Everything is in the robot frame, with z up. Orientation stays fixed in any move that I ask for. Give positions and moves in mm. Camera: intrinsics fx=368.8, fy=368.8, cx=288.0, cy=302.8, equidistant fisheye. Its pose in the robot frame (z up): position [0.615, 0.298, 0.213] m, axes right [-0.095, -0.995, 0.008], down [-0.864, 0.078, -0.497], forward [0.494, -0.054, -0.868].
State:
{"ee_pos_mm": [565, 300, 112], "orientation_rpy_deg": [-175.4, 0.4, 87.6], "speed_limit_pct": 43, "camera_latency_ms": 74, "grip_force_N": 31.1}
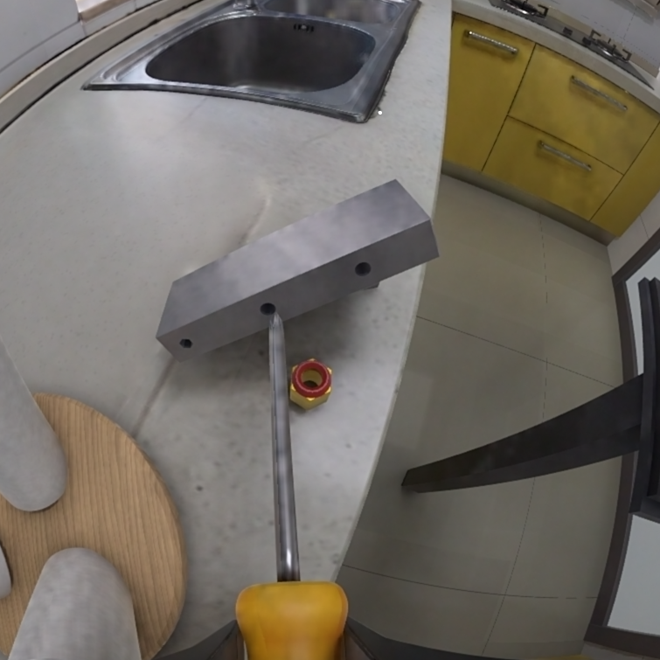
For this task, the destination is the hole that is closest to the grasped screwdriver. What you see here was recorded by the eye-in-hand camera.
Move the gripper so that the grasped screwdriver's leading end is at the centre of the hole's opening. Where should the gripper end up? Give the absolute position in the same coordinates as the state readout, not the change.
[572, 303, 104]
